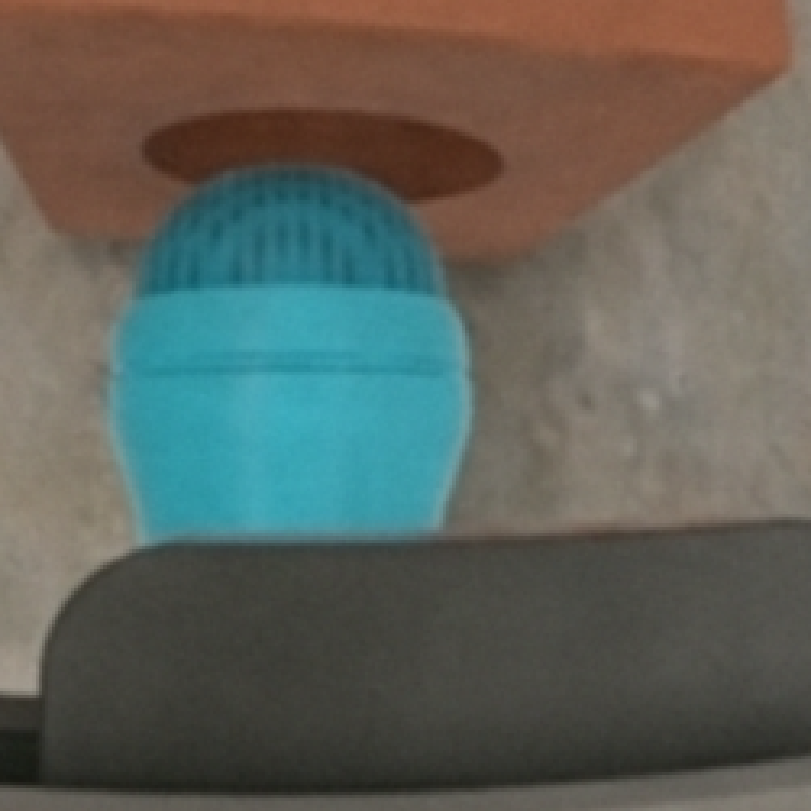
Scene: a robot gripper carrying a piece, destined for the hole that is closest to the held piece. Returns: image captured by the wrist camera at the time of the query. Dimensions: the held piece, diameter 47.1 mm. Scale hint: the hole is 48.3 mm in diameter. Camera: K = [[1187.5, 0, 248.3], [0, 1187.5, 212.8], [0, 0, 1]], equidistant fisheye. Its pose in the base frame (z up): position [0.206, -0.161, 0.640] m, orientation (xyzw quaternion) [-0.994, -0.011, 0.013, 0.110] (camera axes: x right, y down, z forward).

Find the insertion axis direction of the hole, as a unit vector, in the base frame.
[0.03, 1.00, 0.00]

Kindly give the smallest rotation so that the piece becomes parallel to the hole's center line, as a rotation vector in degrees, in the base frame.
[0, 0, -3]

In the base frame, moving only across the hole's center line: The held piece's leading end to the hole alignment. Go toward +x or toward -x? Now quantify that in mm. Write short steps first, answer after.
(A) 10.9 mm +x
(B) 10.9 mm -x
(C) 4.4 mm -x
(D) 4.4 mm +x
Move to the right ≈ 4.4 mm, along [1.00, -0.03, 0.01]
Move away from the viewer ≈ -4.2 mm, along [0.01, 0.00, -1.00]
x: 4.4 × 1.0 + -4.2 × 0.01 = 4.4 mm
Answer: D

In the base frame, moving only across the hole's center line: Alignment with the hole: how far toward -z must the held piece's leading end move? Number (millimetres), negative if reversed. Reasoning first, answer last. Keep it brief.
Move to the right ≈ 4.4 mm, along [1.00, -0.03, 0.01]
Move away from the viewer ≈ -4.2 mm, along [0.01, 0.00, -1.00]
z: 4.4 × 0.01 + -4.2 × -1.0 = 4.2 mm
Answer: -4.2

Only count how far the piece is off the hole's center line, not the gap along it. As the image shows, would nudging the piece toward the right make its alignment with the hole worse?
No
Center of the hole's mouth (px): (322, 164)
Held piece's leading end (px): (289, 172)
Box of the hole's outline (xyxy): [139, 107, 505, 205]
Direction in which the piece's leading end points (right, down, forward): [0.00, -0.98, 0.22]

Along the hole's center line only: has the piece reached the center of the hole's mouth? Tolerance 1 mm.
Yes
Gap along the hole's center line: 0.3 mm
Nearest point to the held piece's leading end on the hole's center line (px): (322, 166)
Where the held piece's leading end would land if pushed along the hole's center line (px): (289, 170)
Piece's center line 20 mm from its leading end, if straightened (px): (281, 318)
